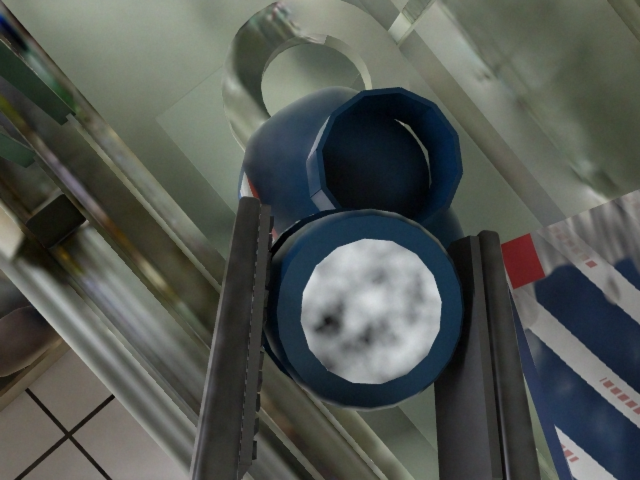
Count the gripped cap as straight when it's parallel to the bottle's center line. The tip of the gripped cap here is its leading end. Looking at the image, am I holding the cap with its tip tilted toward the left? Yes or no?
Yes
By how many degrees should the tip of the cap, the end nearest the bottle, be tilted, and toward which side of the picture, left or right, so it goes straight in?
3° to the right
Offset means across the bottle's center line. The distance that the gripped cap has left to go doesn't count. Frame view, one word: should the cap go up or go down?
up
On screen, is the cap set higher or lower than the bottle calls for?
lower
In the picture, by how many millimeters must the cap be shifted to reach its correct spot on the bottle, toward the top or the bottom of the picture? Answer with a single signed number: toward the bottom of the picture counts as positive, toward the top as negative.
-32.9 mm
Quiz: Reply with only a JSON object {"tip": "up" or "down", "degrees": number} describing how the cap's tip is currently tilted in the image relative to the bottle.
{"tip": "up", "degrees": 2}
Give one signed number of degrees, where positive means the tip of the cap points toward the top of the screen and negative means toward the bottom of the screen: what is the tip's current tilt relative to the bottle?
2
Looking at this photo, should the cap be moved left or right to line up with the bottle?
It should be moved right.
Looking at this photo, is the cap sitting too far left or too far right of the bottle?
It's sitting too far left.
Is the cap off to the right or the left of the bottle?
It's off to the left.
